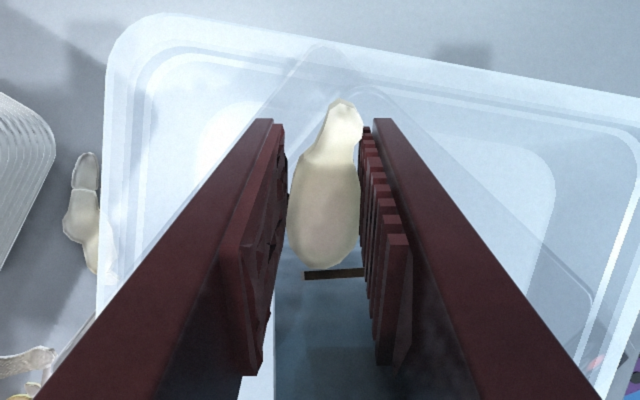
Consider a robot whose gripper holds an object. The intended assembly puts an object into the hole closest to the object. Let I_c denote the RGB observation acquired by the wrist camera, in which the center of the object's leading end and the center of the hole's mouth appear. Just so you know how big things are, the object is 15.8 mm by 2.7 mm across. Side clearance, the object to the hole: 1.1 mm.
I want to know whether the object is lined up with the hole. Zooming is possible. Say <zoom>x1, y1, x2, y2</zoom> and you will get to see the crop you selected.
<zoom>200, 0, 530, 330</zoom>
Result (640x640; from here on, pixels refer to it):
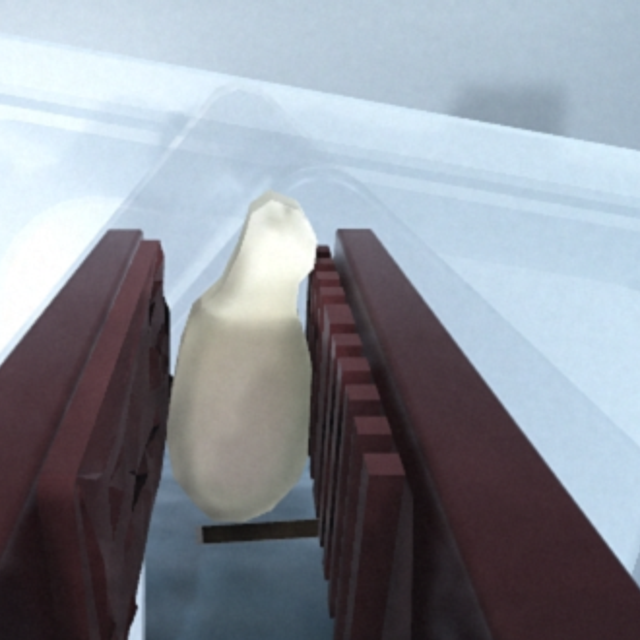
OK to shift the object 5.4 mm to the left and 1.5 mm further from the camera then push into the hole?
No. That move goes the wrong way. Tilt the object's rear end 8° to the left and 10° further from the camera, pivoting on its leading end. Move the object 5.4 mm to the right and 1.5 mm further from the camera. Then push it straight in.
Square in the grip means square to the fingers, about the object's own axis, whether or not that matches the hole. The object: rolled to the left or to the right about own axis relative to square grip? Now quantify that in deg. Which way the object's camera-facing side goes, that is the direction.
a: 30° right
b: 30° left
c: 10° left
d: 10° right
d
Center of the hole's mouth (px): (279, 530)
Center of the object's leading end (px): (231, 515)
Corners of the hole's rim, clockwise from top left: (199, 526), (350, 517), (362, 534), (203, 544)
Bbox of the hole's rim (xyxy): [199, 517, 362, 544]
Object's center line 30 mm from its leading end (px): (269, 247)
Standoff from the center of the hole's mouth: 2.3 mm
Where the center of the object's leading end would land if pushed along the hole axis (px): (232, 535)
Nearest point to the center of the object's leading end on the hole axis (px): (280, 510)
